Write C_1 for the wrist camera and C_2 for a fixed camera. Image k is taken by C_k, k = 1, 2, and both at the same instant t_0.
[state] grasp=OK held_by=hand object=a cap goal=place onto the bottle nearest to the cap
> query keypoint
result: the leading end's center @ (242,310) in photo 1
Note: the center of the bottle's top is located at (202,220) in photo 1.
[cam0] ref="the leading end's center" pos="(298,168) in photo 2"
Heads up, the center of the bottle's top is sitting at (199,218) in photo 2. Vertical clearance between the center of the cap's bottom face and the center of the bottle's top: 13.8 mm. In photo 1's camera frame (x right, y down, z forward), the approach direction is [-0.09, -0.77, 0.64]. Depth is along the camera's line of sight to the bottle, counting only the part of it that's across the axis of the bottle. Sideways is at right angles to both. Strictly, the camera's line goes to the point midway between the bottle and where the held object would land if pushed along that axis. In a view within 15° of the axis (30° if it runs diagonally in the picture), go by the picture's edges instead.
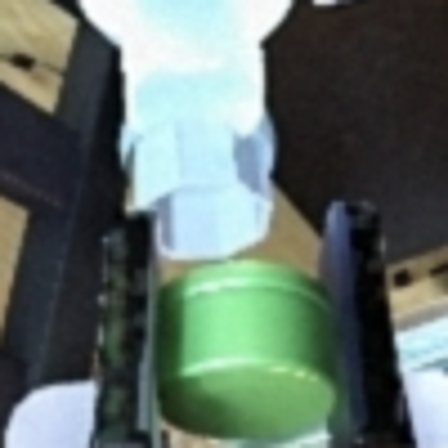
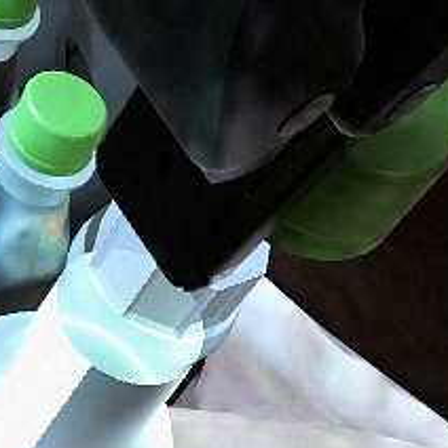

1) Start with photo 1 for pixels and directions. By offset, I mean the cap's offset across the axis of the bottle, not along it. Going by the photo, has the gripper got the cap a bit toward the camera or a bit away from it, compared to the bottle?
A bit away from the camera, 4.9 mm.
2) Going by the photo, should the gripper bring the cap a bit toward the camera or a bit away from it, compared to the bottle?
A bit toward the camera, 4.9 mm.
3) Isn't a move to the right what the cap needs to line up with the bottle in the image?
No
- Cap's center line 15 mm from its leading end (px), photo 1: (245,401)
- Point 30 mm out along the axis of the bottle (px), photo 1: (215,397)
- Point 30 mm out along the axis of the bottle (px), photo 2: (315,56)
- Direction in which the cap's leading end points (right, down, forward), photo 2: [-0.33, 0.43, 0.84]
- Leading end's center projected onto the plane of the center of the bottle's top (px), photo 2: (247,233)
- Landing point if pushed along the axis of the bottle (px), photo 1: (235,236)
